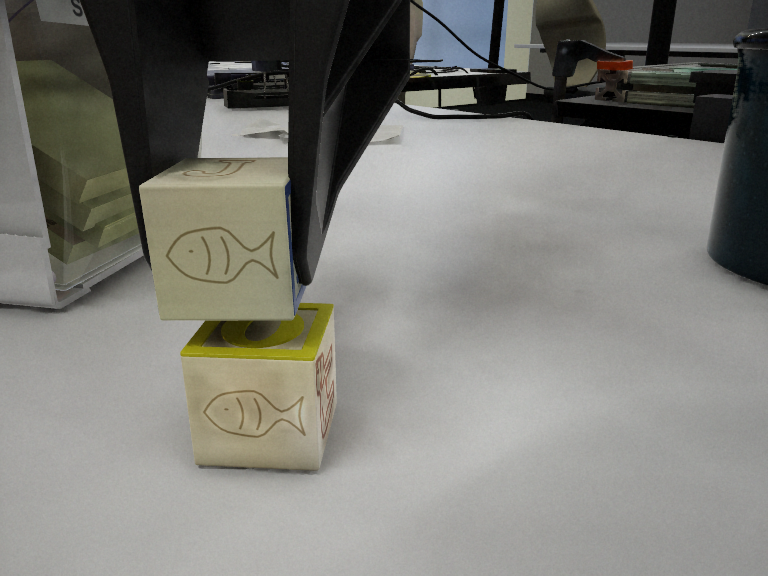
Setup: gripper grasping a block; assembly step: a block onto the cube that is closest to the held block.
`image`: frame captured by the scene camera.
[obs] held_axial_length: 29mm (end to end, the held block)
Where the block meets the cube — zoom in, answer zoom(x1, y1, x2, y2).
zoom(50, 120, 400, 470)
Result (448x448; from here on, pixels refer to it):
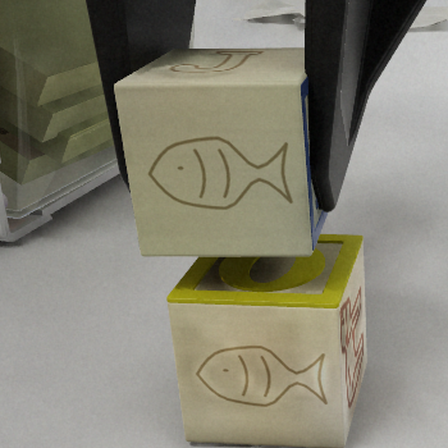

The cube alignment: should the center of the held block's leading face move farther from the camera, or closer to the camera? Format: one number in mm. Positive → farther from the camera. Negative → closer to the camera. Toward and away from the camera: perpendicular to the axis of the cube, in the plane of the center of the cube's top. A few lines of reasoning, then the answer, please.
Bottom at (246,224), cube at (272,263)
Gap along the axis ≈ 6.9 mm
Pushed straight on, it lands at (249,258)
Its miss has a component of 6.9 px farther from the camera
Scale that way ≈ 2.26 px/mm
Offset = 6.9 / 2.26 = 3.1 mm
So: -3.1

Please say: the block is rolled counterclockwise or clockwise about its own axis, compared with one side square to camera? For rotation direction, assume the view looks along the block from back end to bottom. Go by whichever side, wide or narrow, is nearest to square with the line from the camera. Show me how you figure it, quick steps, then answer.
Across its bottom, its midline runs from (167,224) to (325,224)
Square to the camera, that would run from (163,232) to (326,216)
So it's rolled about 16° clockwise
So: clockwise

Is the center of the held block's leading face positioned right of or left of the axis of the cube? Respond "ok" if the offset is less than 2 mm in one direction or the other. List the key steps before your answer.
Bottom at (246,224), cube at (272,263)
Gap along the axis ≈ 6.9 mm
Pushed straight on, it lands at (249,258)
Its miss has a component of 22.8 px left
Scale that way ≈ 5.57 px/mm
Offset = 22.8 / 5.57 = 4.1 mm
So: left

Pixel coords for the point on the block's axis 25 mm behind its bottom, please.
(231,88)

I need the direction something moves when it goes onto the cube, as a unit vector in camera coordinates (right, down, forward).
[0.00, 0.93, 0.37]

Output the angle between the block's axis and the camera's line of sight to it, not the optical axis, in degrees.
68°

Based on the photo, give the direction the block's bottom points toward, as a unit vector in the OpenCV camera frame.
[0.02, 0.93, 0.37]

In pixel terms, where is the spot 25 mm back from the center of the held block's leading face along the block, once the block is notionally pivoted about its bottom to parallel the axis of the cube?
(234,88)
